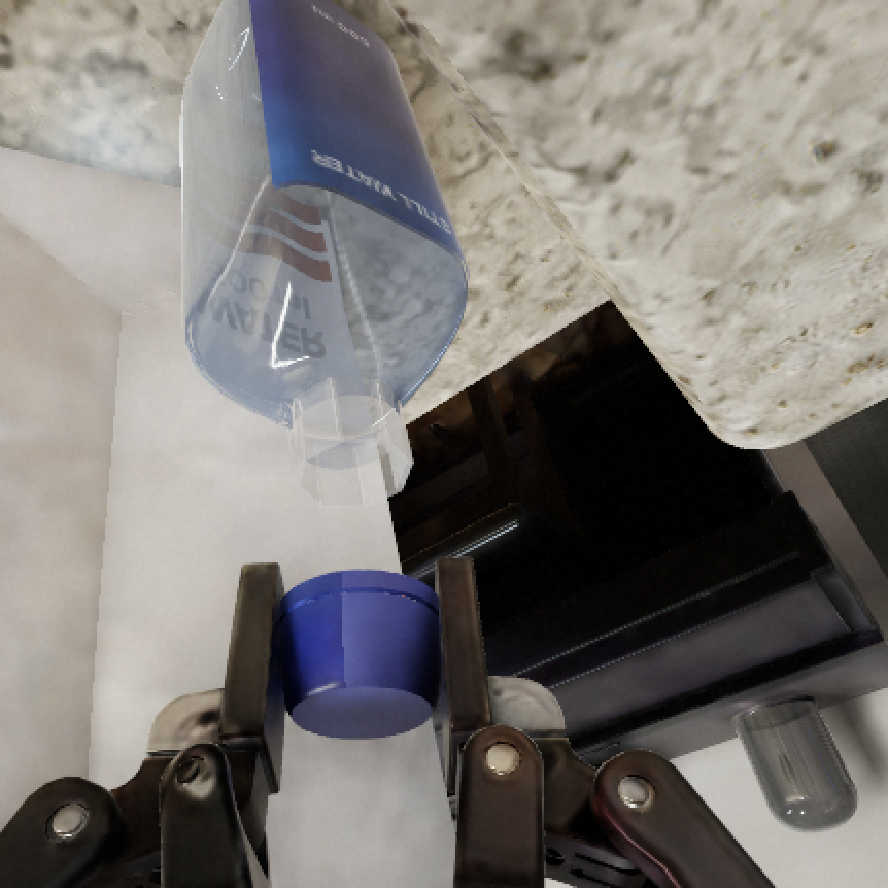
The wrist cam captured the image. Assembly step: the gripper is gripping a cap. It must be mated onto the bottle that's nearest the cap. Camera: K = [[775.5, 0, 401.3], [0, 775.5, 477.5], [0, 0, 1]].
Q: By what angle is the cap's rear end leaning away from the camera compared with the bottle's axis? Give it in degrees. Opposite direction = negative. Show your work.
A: If it were straight, the cap would be seen about 63° from end-on
It's seen about 62° from end-on
Its rear end leans 63 - 62 = 1° nearer to the camera, so its leading end points further from the camera
Answer: -1
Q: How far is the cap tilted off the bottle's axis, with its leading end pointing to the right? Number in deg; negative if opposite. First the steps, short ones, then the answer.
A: Leading end at (360, 607)
20 mm back along its center line: (362, 706)
If it were straight, that would be at (374, 706)
The difference has a component of 12.2 px to the left
At about 5.59 px/mm, that's 12.2 / 5.59 = 2.2 mm
Its rear end leans asin(2.2 / 20) = 6° that way, so its leading end points to the right
Answer: 6
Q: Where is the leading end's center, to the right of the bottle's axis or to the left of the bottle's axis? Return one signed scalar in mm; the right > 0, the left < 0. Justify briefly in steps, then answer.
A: Leading end at (360, 607), bottle at (353, 475)
Gap along the axis ≈ 28.9 mm
Pushed straight on, it lands at (343, 488)
Its miss has a component of 11.0 px to the left
Scale that way ≈ 4.66 px/mm
Offset = 11.0 / 4.66 = 2.4 mm
Answer: -2.4
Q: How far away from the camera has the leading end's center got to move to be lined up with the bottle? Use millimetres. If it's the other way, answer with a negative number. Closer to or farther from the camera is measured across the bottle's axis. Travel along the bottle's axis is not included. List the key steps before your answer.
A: Leading end at (360, 607), bottle at (353, 475)
Gap along the axis ≈ 28.9 mm
Pushed straight on, it lands at (343, 488)
Its miss has a component of 11.1 px further from the camera
Scale that way ≈ 2.75 px/mm
Offset = 11.1 / 2.75 = 4.0 mm
Answer: -4.0
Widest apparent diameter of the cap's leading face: 162 px
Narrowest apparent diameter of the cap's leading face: 78 px
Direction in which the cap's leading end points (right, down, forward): [-0.05, -0.79, 0.61]
